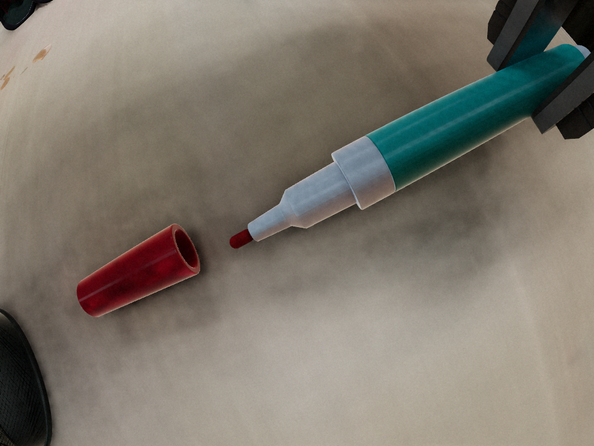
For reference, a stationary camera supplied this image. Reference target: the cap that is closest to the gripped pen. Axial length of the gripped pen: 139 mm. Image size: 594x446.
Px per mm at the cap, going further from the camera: 1.1
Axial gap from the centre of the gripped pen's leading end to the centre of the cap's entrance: 1.45 cm
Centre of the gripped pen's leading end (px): (230, 244)

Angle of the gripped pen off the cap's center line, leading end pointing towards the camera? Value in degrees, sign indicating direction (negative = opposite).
-12

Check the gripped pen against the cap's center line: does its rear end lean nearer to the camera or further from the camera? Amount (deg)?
Nearer, 12°
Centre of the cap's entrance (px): (186, 248)

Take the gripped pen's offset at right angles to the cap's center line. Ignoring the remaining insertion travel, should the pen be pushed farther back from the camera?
Yes.

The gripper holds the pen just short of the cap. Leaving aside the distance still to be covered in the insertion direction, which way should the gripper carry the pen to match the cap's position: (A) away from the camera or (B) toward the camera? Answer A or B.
A
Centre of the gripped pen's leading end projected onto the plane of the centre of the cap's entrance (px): (185, 266)

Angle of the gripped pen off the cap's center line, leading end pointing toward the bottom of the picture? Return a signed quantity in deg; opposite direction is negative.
3

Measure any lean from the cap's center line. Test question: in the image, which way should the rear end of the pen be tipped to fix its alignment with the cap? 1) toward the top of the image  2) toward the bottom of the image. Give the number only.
2
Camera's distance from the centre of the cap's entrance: 8.9 cm
